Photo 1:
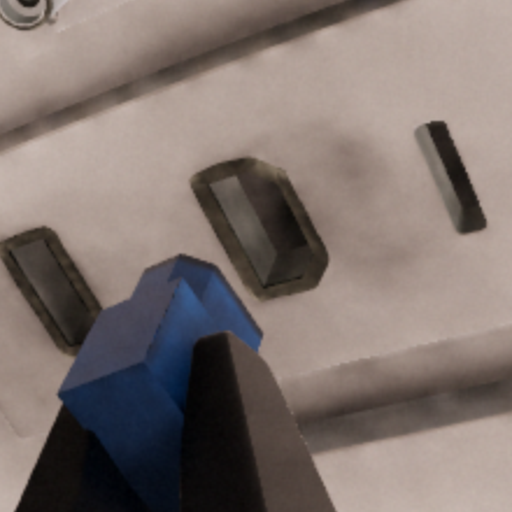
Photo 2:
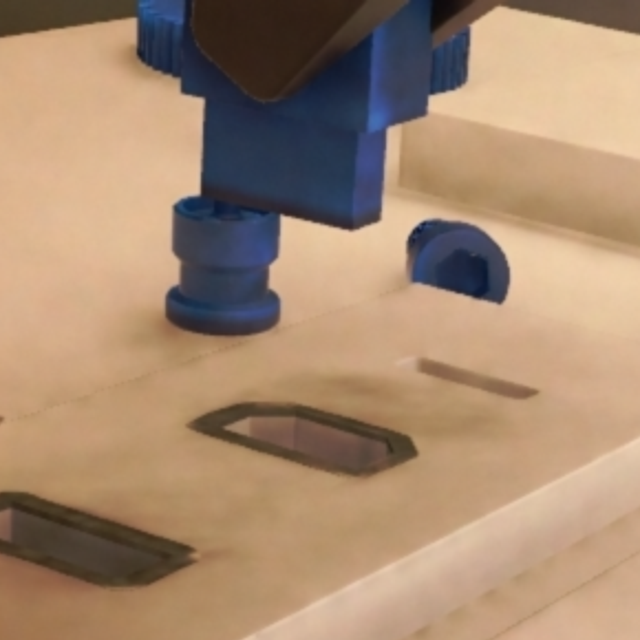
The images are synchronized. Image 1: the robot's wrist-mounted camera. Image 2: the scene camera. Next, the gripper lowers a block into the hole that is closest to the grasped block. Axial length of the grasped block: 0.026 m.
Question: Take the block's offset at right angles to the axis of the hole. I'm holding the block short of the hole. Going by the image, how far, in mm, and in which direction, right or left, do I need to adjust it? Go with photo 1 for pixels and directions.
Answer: 2.2 mm, right
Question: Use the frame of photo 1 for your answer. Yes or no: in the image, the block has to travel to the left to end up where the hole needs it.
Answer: No
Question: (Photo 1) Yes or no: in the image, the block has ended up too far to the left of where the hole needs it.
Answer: Yes
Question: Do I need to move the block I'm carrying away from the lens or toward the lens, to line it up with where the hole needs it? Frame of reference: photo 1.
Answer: I need to move it away from the lens.
